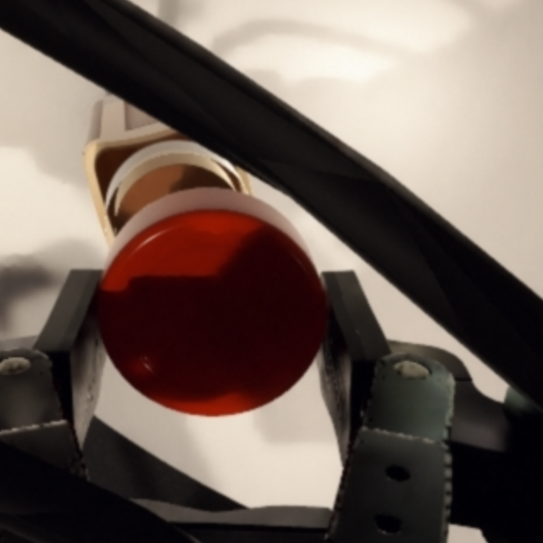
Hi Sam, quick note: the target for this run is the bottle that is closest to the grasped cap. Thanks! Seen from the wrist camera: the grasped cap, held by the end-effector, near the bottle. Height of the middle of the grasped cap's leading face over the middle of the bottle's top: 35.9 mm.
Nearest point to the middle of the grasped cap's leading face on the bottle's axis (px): (193, 284)
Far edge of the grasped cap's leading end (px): (230, 380)
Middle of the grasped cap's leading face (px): (209, 289)
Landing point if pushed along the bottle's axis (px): (194, 233)
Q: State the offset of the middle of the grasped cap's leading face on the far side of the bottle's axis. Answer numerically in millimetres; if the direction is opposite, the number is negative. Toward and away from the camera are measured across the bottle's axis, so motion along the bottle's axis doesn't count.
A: 2.0
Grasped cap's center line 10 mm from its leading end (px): (210, 310)
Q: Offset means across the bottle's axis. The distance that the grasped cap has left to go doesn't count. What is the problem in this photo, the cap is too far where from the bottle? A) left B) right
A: B
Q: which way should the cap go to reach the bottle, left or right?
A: left
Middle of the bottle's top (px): (181, 228)
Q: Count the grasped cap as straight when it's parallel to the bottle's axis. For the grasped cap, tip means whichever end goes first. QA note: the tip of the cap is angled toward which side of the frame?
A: Right
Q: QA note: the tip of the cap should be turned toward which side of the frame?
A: Left
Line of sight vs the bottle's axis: 19°
